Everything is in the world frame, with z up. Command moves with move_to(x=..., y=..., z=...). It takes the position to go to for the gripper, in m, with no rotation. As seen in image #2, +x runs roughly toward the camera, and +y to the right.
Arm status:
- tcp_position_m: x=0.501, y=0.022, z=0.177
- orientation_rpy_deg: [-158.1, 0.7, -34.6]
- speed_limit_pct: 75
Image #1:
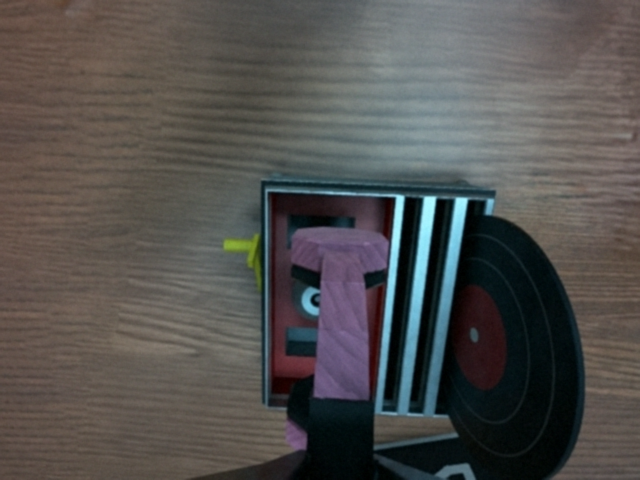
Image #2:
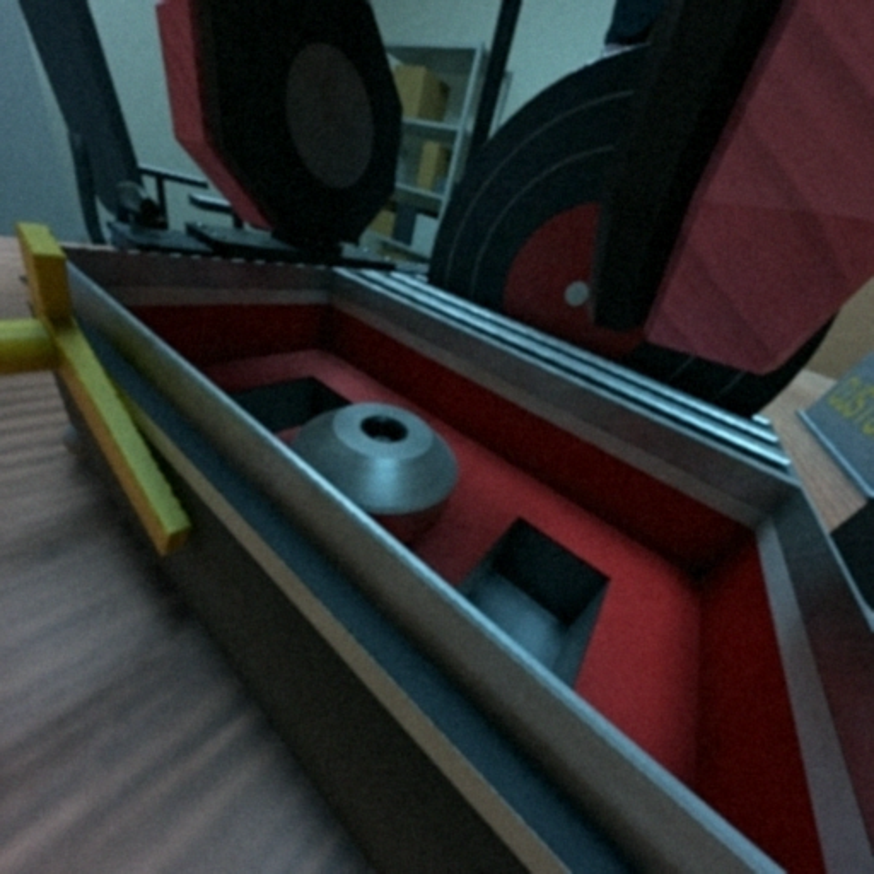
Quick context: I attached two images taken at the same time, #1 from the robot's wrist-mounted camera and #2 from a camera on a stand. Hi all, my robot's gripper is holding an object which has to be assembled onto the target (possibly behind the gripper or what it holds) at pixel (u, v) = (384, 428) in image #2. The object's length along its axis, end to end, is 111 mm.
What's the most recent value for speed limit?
75%

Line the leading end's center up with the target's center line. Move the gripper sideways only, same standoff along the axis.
move_to(x=0.511, y=0.019, z=0.177)
